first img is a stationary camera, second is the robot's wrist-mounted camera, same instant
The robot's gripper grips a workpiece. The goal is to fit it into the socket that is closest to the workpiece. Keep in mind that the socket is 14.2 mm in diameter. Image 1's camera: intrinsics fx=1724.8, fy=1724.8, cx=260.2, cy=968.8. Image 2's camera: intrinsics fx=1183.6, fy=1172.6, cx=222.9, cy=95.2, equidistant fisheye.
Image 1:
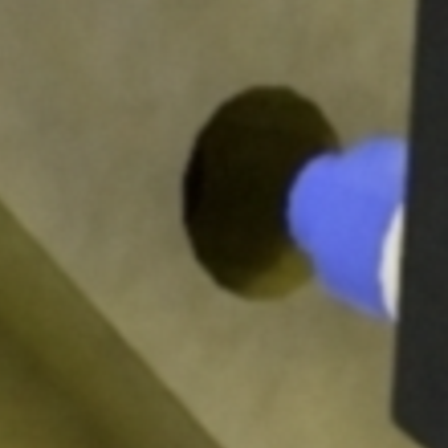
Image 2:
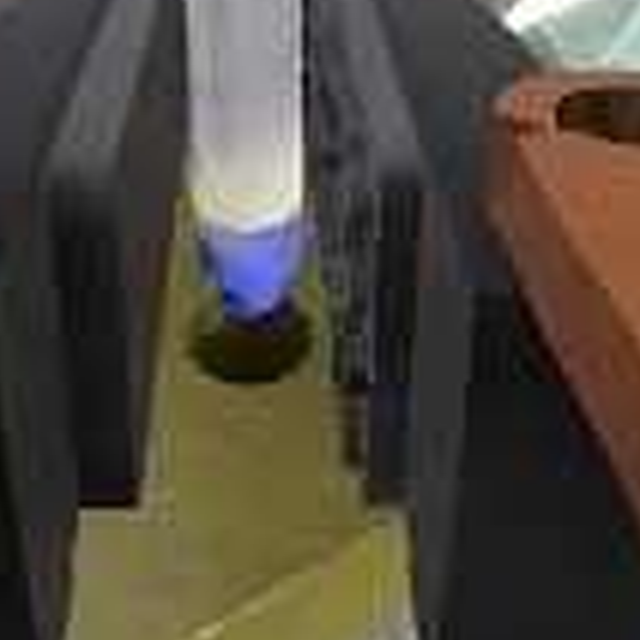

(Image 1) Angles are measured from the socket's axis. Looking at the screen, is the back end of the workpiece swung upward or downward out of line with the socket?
downward
